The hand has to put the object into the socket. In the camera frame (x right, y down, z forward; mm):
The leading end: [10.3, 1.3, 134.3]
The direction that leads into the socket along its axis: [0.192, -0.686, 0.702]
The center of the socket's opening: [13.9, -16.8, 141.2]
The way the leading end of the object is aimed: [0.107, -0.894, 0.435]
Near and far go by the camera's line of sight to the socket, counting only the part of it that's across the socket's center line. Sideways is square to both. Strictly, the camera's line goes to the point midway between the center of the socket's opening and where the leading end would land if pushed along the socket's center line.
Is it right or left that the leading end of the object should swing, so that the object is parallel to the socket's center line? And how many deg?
6° right
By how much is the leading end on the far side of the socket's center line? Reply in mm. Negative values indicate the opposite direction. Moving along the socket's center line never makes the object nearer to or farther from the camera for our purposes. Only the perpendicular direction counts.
8
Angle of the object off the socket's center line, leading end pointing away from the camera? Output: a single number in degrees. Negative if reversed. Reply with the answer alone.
-19
